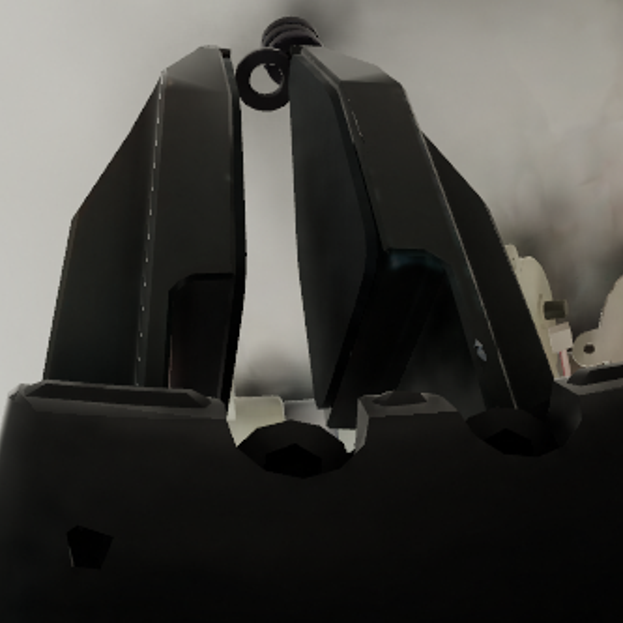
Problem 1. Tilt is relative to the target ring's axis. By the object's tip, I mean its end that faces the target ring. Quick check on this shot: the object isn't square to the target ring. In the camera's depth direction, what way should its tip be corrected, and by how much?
Toward the camera, 16°
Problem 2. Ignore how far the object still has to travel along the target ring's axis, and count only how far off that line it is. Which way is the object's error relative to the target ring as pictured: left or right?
Left
